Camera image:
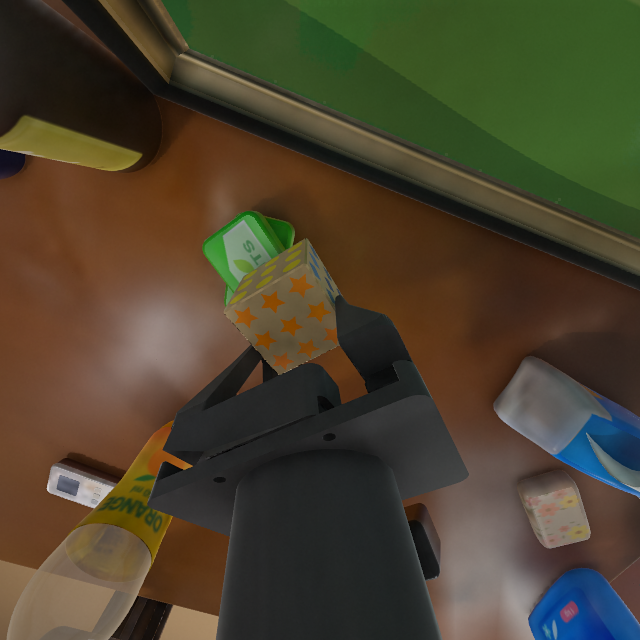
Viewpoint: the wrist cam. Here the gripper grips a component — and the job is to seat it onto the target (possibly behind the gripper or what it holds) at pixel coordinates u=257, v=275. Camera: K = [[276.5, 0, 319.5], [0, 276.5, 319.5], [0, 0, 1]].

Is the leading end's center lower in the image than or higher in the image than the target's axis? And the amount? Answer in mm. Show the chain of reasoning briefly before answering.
Leading end at (295, 288), target at (257, 275)
Gap along the axis ≈ 10.9 mm
Pushed straight on, it lands at (296, 284)
Its miss has a component of 9.4 px toward the bottom of the picture
Scale that way ≈ 1.28 px/mm
Offset = 9.4 / 1.28 = 7.3 mm
Answer: 7.3 mm lower

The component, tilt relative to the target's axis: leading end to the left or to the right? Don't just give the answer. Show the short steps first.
Leading end at (295, 288)
50 mm back along its center line: (291, 322)
If it were straight, that would be at (284, 309)
The difference has a component of 6.1 px to the right
At about 1.73 px/mm, that's 6.1 / 1.73 = 3.5 mm
Its tail end leans asin(3.5 / 50) = 4° that way, so its leading end points to the left
Answer: Left

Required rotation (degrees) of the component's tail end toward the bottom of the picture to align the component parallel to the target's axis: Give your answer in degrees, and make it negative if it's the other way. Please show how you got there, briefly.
Leading end at (295, 288)
50 mm back along its center line: (291, 322)
If it were straight, that would be at (284, 309)
The difference has a component of 13.3 px toward the bottom of the picture
At about 1.64 px/mm, that's 13.3 / 1.64 = 8.1 mm
Its tail end leans asin(8.1 / 50) = 9° that way, so its leading end points toward the top of the picture
Answer: -9

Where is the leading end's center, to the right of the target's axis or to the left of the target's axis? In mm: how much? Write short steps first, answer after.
Leading end at (295, 288), target at (257, 275)
Gap along the axis ≈ 10.9 mm
Pushed straight on, it lands at (296, 284)
Its miss has a component of 39.2 px to the right
Scale that way ≈ 1.29 px/mm
Offset = 39.2 / 1.29 = 30.4 mm
Answer: 30.4 mm right

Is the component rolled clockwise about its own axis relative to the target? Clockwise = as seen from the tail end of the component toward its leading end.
Yes

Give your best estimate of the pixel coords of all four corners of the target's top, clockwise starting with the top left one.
(197, 246), (250, 206), (313, 302), (262, 333)

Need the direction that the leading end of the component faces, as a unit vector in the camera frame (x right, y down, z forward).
[-0.03, -0.50, 0.87]

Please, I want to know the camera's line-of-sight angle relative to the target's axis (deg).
19

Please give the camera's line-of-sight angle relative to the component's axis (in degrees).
24

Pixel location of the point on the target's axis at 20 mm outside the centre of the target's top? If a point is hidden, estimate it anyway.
(249, 280)

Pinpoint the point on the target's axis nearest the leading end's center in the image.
(253, 277)

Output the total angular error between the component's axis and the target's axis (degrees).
10
